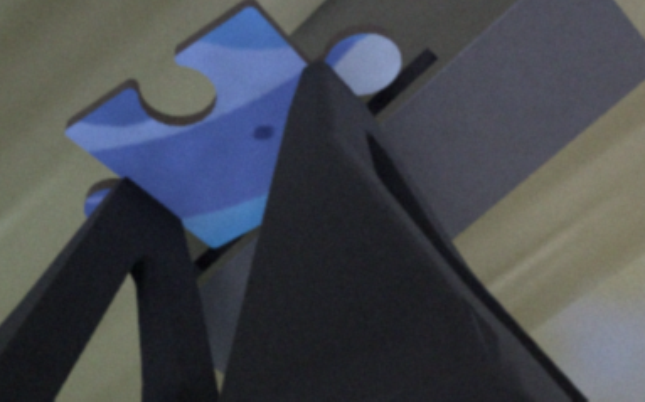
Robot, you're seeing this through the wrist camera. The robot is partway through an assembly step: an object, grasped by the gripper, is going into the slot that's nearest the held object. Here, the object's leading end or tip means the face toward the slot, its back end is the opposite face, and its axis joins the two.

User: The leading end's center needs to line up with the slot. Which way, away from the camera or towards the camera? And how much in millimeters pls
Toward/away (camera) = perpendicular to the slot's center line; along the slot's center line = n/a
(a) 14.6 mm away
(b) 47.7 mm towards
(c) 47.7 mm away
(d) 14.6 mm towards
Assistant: a
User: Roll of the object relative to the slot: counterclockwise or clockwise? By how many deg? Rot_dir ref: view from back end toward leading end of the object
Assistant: Clockwise, 15°
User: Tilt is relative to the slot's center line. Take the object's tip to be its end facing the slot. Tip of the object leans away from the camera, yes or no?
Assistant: Yes
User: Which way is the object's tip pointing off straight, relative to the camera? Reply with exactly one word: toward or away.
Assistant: away
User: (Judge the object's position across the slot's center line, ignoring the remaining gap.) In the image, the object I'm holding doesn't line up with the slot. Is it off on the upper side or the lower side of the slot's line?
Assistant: lower
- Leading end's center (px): [296, 199]
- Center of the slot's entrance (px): [307, 167]
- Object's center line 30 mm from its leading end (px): [190, 103]
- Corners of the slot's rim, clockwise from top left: [192, 262], [427, 47], [438, 58], [194, 280]
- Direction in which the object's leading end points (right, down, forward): [0.62, 0.57, 0.54]
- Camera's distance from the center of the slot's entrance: 15.9 cm
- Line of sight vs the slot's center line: 62°
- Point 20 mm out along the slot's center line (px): [238, 108]
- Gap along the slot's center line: 5.2 mm
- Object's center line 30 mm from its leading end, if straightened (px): [177, 100]
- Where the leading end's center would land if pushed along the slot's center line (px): [315, 215]
